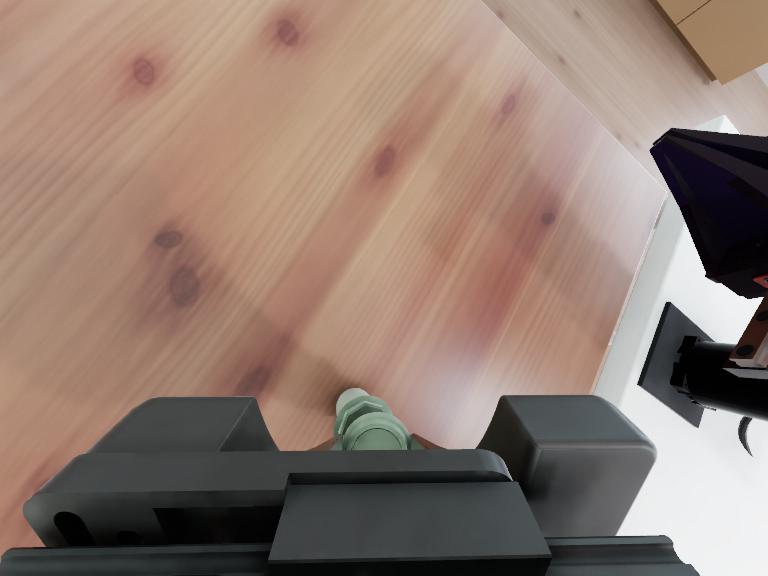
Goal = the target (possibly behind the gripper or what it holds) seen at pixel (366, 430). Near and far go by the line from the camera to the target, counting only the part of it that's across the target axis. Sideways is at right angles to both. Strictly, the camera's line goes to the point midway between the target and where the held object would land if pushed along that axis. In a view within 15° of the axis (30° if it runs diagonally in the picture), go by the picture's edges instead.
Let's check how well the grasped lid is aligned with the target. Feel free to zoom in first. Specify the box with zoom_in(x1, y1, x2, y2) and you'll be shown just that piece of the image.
zoom_in(290, 380, 440, 530)
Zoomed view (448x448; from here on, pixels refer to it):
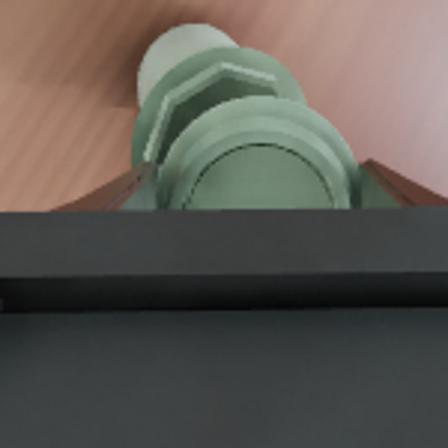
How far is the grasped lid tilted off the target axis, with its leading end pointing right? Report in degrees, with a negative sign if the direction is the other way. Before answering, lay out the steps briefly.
Leading end at [259, 201]
10 mm back along its center line: [259, 234]
If it were straight, that would be at [276, 233]
The difference has a component of 15.4 px left
At about 6.54 px/mm, that's 15.4 / 6.54 = 2.4 mm
Its back end leans asin(2.4 / 10) = 14° that way, so its leading end points right
Final answer: +14
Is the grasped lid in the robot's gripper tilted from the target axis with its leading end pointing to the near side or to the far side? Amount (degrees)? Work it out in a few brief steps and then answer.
Leading end at [259, 201]
10 mm back along its center line: [259, 234]
If it were straight, that would be at [276, 233]
The difference has a component of 7.3 px to the near side
At about 5.85 px/mm, that's 7.3 / 5.85 = 1.2 mm
Its back end leans asin(1.2 / 10) = 7° that way, so its leading end points to the far side
Final answer: far side, 7 degrees
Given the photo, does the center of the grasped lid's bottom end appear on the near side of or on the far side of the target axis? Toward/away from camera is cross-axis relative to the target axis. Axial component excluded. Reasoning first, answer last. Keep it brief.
Leading end at [259, 201], target at [228, 150]
Gap along the axis ≈ 14.0 mm
Pushed straight on, it lands at [239, 163]
Its miss has a component of 17.7 px to the far side
Scale that way ≈ 5.04 px/mm
Offset = 17.7 / 5.04 = 3.5 mm
Final answer: far side
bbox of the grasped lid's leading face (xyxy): [155, 96, 362, 308]
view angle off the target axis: 28 degrees
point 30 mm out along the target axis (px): [273, 238]
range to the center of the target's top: 17.5 cm
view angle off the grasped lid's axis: 27 degrees
